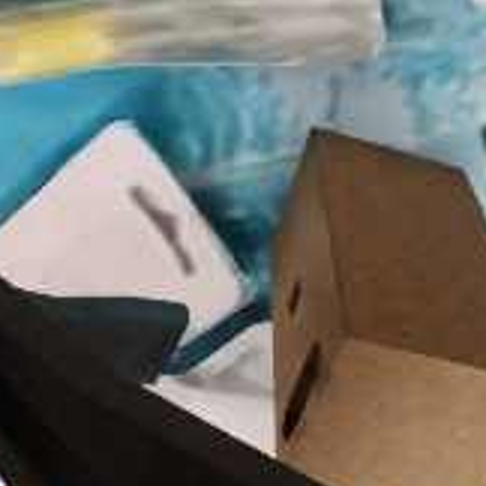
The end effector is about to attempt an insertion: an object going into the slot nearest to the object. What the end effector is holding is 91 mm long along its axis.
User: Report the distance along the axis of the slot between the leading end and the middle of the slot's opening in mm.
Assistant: 24 mm
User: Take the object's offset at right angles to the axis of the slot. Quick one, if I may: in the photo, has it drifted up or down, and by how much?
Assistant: Up, 3 mm
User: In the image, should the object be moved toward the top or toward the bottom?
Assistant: Bottom
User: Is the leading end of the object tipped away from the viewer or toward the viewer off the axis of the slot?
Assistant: Away
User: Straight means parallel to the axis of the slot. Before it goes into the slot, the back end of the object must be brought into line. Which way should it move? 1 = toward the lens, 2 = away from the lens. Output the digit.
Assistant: 2
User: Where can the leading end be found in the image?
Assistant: [168, 345]
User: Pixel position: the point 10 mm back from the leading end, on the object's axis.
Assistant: [115, 336]
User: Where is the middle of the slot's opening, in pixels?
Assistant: [300, 393]
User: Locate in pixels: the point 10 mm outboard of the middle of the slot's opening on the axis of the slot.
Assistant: [245, 381]
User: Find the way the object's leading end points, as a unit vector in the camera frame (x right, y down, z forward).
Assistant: [0.87, 0.15, 0.47]
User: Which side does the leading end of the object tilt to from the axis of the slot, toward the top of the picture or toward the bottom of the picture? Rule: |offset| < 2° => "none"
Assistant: Up
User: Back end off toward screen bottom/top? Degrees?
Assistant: Toward screen bottom, 3°
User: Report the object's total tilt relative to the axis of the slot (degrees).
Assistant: 24°
